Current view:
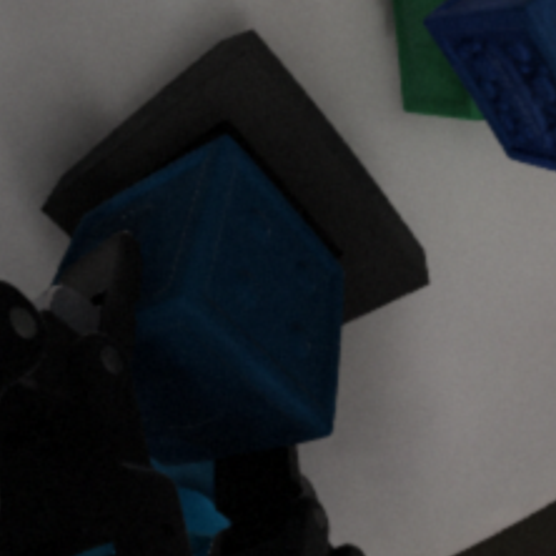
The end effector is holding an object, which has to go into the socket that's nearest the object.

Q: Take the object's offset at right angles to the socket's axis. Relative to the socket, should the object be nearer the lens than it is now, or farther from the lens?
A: Farther
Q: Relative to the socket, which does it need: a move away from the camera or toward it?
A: away
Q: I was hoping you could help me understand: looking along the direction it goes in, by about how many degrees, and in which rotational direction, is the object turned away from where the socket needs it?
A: 3° clockwise
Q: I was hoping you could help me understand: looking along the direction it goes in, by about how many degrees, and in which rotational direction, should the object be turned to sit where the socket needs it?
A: 3° counterclockwise
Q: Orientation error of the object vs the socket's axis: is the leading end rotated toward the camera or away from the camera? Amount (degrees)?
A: toward, 8°
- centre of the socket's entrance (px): (215, 234)
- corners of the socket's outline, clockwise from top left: (90, 214), (226, 116), (344, 255), (207, 326)
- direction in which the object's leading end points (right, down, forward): [0.22, -0.74, 0.63]
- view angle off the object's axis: 46°
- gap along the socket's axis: 12 mm
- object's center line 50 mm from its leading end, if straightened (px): (178, 373)
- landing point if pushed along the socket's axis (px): (219, 215)
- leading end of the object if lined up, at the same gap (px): (209, 259)
